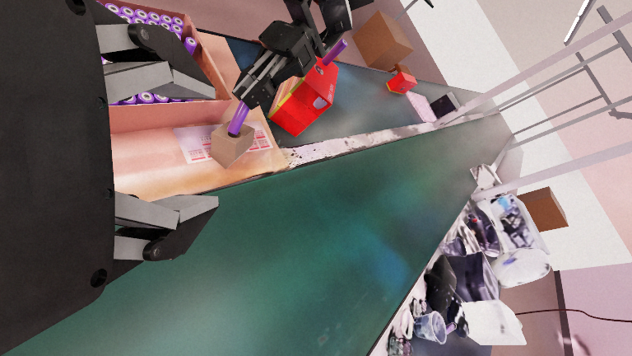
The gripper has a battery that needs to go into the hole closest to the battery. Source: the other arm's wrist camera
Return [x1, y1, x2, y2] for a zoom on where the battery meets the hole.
[170, 70, 270, 170]
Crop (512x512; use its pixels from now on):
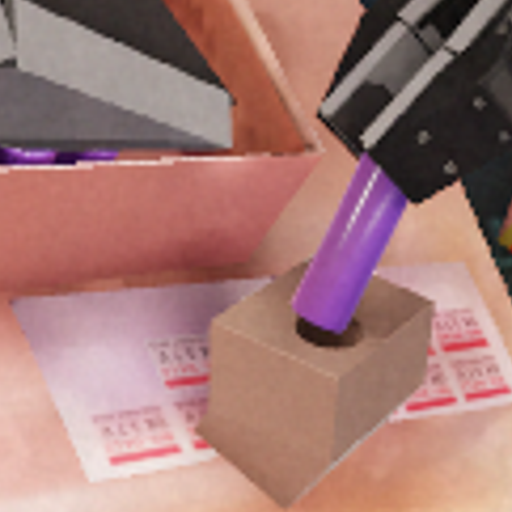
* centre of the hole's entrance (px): [330, 329]
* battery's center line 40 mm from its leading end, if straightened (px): [325, 207]
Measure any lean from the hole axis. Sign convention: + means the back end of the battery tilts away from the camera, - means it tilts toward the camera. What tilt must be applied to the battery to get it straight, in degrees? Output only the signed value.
-22
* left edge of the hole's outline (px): [294, 325]
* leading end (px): [317, 319]
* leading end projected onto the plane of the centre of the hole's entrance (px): [316, 333]
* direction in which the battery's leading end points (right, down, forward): [-0.50, 0.85, 0.19]
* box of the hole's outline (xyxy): [294, 310, 364, 349]
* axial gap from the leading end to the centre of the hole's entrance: 5.4 mm
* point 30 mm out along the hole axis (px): [336, 248]
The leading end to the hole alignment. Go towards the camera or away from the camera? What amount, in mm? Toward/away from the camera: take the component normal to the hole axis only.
Hard to tell from this view: somewhere between 2.0 mm away and 12.0 mm away. A closer look or another angle would help.
